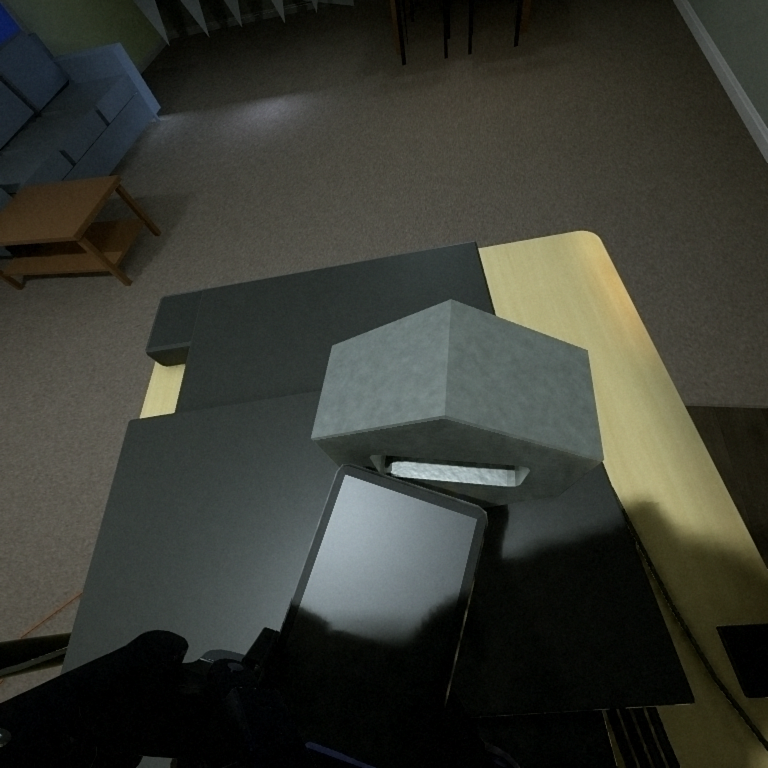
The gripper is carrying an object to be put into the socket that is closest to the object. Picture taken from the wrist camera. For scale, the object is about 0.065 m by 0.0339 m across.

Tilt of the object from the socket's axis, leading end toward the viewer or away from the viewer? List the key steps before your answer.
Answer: If it were straight, the object would be seen about 78° from end-on
It's seen about 88° from end-on
Its tail end leans 88 - 78 = 10° away from the viewer, so its leading end points toward the viewer
=> toward
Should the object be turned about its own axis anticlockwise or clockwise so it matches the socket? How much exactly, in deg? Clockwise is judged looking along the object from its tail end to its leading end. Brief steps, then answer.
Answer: Across its leading end, its midline runs from (348, 463) to (482, 508)
Matched to the socket, that would run from (350, 464) to (483, 508)
So it's rolled about 6° clockwise
=> anticlockwise, 6°
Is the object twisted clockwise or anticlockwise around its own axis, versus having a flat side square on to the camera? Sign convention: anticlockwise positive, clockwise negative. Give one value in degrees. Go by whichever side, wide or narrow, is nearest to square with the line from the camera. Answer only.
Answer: 1
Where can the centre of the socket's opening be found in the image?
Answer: (446, 471)
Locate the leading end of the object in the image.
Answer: (413, 485)
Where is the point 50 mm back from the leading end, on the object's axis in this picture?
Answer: (377, 605)
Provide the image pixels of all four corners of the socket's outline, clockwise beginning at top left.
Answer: (367, 453), (532, 466), (518, 487), (381, 475)
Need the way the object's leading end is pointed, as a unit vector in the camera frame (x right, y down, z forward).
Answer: [0.31, -0.91, 0.27]
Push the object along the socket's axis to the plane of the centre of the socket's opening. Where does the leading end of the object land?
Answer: (414, 468)
